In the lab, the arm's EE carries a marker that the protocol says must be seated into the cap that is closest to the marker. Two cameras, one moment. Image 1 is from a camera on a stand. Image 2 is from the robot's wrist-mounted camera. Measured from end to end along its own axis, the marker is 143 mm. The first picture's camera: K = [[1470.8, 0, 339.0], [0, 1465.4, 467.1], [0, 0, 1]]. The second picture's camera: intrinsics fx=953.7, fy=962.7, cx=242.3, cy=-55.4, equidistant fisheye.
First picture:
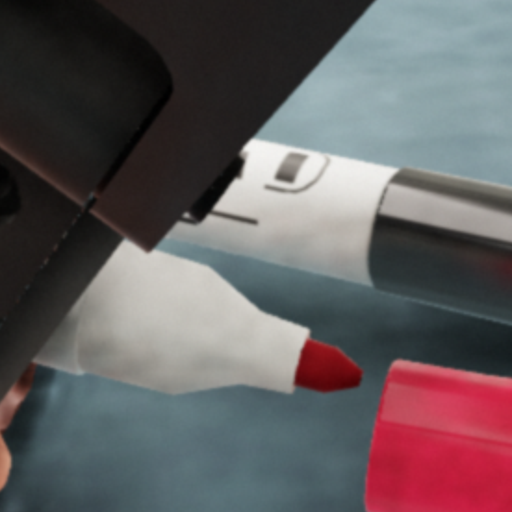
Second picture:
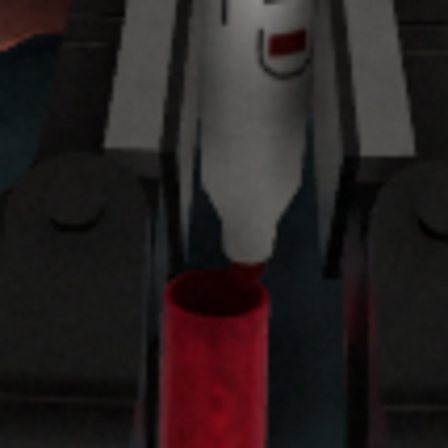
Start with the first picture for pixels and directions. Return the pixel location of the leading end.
x=361, y=378
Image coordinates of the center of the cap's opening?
x=380, y=435
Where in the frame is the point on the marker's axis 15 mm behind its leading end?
x=210, y=336
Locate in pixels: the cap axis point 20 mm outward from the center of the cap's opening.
x=177, y=397
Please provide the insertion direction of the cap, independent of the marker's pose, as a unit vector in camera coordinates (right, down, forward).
[0.97, 0.19, -0.12]
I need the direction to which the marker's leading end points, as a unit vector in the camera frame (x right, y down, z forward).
[0.96, 0.28, -0.04]
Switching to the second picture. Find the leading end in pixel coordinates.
x=246, y=286
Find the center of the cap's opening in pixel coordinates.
x=216, y=293
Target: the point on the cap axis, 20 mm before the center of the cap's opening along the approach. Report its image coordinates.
x=220, y=161
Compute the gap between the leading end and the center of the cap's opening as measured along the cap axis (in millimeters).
3.0
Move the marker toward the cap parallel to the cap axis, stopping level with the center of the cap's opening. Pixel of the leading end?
x=245, y=305
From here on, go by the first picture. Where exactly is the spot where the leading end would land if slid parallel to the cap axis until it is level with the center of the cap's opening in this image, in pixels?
x=392, y=384
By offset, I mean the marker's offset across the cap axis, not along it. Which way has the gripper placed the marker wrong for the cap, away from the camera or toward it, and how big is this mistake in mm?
Away from the camera, 1.5 mm.
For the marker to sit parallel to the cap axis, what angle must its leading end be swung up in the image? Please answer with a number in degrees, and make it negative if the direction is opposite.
5
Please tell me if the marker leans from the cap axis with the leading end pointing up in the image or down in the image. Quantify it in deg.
5° down
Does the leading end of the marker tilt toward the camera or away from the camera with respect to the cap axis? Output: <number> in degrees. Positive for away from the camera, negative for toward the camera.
4
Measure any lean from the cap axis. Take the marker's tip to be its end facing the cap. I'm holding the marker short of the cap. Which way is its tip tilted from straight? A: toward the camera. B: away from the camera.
B
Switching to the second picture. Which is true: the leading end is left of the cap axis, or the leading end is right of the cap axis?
Right
